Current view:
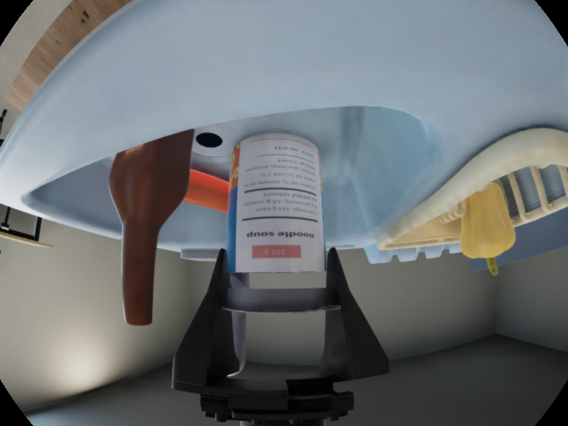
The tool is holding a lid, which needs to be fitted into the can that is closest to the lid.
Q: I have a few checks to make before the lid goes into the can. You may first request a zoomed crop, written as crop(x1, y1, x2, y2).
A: crop(190, 190, 370, 370)
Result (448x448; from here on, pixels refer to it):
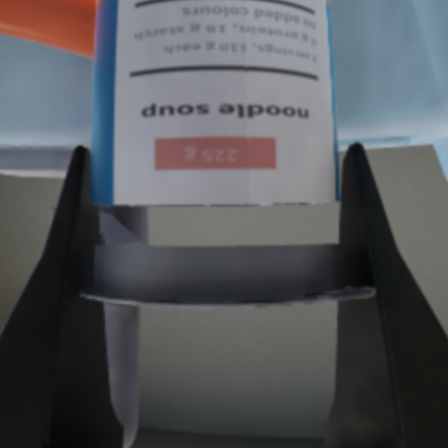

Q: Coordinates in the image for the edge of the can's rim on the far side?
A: [215, 206]

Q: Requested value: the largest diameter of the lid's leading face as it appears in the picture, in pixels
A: 247 px

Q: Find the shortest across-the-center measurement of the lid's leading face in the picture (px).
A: 7 px

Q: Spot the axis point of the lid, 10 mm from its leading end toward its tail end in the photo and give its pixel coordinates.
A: [219, 288]

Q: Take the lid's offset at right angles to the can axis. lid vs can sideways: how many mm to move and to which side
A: 1 mm, left

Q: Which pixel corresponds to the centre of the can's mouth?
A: [215, 205]

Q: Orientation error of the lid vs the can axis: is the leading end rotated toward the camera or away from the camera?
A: Away

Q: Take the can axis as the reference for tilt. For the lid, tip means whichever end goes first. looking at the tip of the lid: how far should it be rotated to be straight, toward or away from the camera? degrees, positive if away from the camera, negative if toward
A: -5°

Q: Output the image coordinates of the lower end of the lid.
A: [219, 247]

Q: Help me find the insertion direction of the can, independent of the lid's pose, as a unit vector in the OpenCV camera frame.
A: [-0.02, -0.96, 0.27]

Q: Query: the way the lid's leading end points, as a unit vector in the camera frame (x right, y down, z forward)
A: [-0.02, -0.94, 0.35]

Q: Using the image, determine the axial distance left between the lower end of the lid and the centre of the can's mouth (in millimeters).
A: 10 mm

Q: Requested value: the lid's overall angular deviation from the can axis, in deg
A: 5°
